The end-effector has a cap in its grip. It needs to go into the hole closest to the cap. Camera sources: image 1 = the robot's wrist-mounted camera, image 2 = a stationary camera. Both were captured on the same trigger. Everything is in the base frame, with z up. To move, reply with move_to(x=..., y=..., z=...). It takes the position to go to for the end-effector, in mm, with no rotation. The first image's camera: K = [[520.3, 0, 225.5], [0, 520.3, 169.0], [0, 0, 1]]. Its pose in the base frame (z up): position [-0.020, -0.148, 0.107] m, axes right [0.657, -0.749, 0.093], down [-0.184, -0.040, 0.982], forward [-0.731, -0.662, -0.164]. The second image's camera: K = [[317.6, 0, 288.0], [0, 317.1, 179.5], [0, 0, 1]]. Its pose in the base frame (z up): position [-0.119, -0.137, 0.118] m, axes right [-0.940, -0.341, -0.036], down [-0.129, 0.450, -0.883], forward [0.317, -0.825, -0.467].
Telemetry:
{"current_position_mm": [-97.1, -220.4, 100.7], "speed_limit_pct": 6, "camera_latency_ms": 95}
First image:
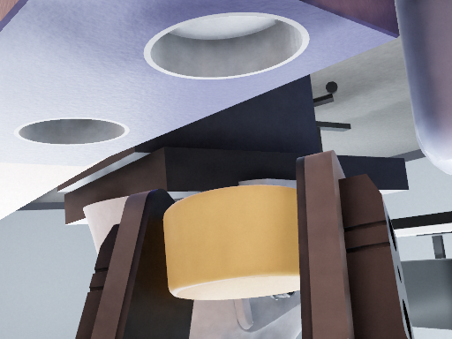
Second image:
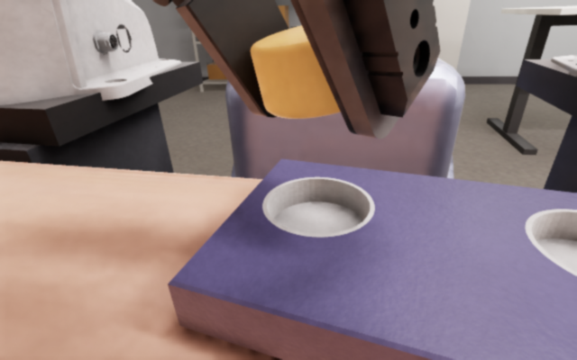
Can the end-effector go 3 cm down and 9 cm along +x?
move_to(x=-7.1, y=-220.4, z=70.7)
